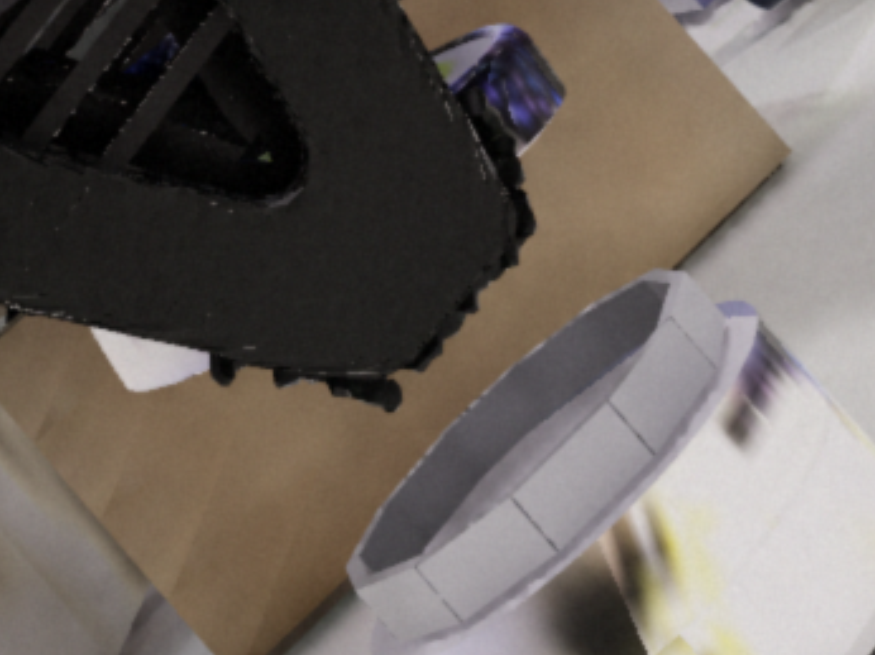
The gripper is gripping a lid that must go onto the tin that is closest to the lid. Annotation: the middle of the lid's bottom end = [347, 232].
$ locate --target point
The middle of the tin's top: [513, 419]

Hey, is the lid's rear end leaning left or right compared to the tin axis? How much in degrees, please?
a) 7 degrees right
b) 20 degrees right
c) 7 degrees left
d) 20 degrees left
a

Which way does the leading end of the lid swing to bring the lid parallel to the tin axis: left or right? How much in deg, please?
7 degrees right

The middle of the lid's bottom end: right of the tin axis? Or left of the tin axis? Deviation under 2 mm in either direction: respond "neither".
neither

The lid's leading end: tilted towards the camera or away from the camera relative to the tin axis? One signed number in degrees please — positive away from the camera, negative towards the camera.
6
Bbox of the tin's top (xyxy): [347, 267, 682, 588]
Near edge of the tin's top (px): [548, 459]
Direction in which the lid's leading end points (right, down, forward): [0.55, 0.83, 0.02]
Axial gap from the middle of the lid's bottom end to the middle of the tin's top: 19.5 mm
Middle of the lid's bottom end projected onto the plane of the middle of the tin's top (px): [509, 420]
